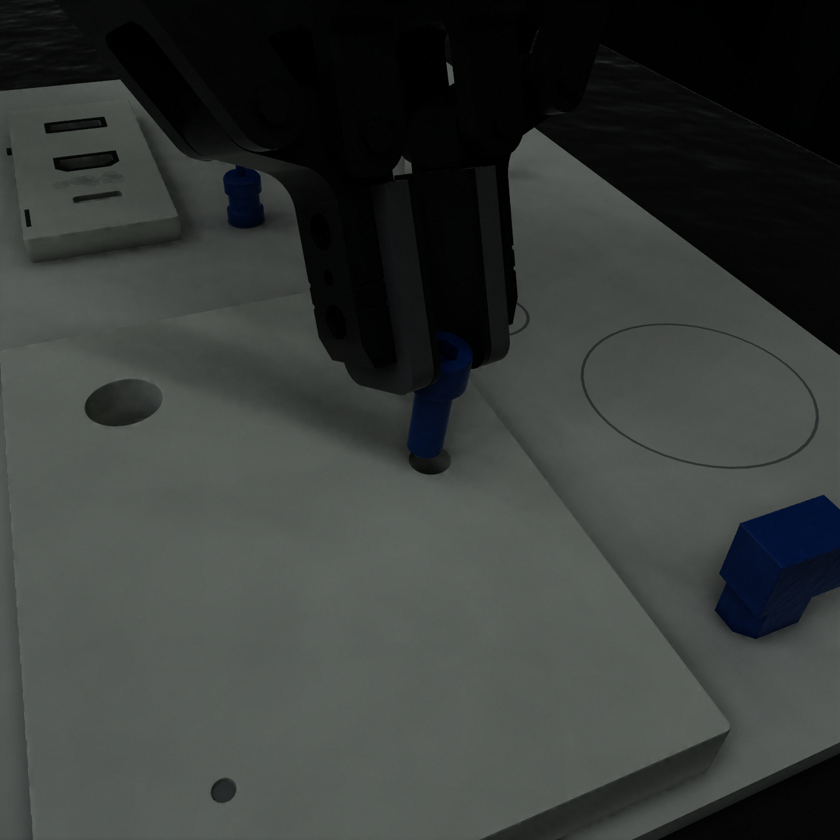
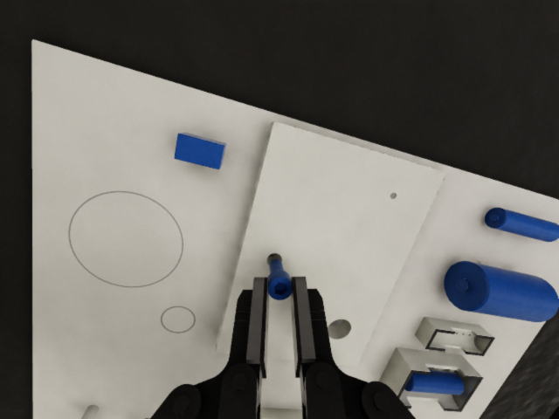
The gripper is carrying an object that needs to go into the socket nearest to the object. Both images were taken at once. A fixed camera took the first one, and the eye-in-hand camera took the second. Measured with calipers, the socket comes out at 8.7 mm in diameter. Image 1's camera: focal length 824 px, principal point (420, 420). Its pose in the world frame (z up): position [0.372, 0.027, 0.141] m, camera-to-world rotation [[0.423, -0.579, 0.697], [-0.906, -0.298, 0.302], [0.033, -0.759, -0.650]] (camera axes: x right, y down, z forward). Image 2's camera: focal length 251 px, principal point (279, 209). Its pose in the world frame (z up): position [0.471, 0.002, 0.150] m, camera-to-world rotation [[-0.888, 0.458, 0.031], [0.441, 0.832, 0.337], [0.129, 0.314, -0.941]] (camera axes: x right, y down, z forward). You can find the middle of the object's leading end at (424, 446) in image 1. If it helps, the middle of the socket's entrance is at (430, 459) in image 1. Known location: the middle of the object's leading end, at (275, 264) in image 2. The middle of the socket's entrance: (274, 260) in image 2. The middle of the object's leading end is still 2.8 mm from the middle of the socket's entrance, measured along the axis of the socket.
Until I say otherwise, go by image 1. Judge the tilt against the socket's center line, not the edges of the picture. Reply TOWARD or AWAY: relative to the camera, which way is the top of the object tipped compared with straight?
TOWARD
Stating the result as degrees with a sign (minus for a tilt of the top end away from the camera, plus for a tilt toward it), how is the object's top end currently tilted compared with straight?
+4°
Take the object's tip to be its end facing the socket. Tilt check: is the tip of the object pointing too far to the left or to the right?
left
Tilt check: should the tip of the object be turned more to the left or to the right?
right
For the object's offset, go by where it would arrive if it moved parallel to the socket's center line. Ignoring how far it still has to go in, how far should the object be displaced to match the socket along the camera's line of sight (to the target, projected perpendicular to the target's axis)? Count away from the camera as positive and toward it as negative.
-1 mm
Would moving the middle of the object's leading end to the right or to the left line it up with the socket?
right
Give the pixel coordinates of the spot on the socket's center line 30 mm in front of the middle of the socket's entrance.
(436, 344)
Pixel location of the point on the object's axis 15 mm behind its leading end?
(433, 395)
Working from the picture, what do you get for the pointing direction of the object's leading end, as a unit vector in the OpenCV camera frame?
[-0.12, 0.71, 0.69]
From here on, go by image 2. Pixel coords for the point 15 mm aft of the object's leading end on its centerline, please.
(278, 277)
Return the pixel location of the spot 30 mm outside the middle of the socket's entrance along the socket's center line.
(281, 292)
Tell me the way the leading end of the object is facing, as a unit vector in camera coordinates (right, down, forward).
[-0.10, -0.21, 0.97]
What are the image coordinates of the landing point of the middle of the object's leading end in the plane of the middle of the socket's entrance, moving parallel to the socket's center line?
(275, 262)
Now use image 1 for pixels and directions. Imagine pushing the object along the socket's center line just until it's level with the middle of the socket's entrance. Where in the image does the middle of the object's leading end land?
(424, 456)
